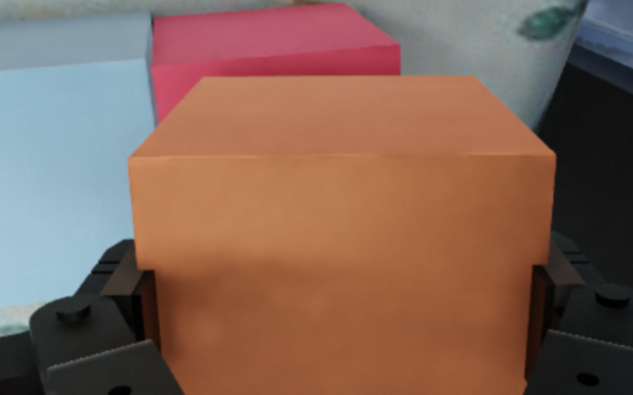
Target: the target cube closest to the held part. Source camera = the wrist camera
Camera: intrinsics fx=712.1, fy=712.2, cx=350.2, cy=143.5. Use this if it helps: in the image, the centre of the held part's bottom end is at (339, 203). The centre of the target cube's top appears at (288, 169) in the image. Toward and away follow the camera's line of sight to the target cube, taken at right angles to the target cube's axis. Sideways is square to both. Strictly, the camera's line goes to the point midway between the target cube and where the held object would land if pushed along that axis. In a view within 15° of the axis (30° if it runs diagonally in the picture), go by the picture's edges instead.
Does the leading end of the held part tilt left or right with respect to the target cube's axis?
right

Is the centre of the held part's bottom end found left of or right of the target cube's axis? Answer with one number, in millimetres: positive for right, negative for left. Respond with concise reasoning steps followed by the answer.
Leading end at (339, 203), target cube at (288, 169)
Gap along the axis ≈ 24.6 mm
Pushed straight on, it lands at (321, 168)
Its miss has a component of 30.0 px right
Scale that way ≈ 3.35 px/mm
Offset = 30.0 / 3.35 = 9.0 mm
So: 9.0

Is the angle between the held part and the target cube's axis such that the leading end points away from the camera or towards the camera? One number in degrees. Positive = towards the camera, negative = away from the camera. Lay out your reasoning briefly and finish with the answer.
Leading end at (339, 203)
50 mm back along its center line: (342, 291)
If it were straight, that would be at (394, 306)
The difference has a component of 32.7 px towards the camera
At about 4.01 px/mm, that's 32.7 / 4.01 = 8.2 mm
Its tail end leans asin(8.2 / 50) = 9° that way, so its leading end points away from the camera
So: -9

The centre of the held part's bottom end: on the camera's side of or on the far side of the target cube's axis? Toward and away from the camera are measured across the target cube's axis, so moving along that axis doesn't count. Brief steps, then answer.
Leading end at (339, 203), target cube at (288, 169)
Gap along the axis ≈ 24.6 mm
Pushed straight on, it lands at (321, 168)
Its miss has a component of 12.9 px away from the camera
Scale that way ≈ 3.02 px/mm
Offset = 12.9 / 3.02 = 4.3 mm
So: far side

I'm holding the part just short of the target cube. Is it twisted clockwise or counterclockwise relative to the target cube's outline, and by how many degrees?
Clockwise, 2 degrees.

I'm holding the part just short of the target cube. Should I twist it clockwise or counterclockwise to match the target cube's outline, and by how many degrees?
Counterclockwise, 2 degrees.

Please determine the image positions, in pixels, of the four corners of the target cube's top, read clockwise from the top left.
(149, 65), (402, 42), (402, 255), (181, 290)

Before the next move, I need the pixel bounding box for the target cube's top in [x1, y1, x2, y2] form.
[149, 42, 402, 290]

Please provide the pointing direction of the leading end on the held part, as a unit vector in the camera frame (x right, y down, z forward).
[-0.03, -0.28, 0.96]

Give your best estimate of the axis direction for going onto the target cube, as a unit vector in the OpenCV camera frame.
[-0.24, -0.35, 0.90]

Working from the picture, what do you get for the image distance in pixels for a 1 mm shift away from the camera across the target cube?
3.1

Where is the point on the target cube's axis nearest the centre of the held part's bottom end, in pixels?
(303, 205)
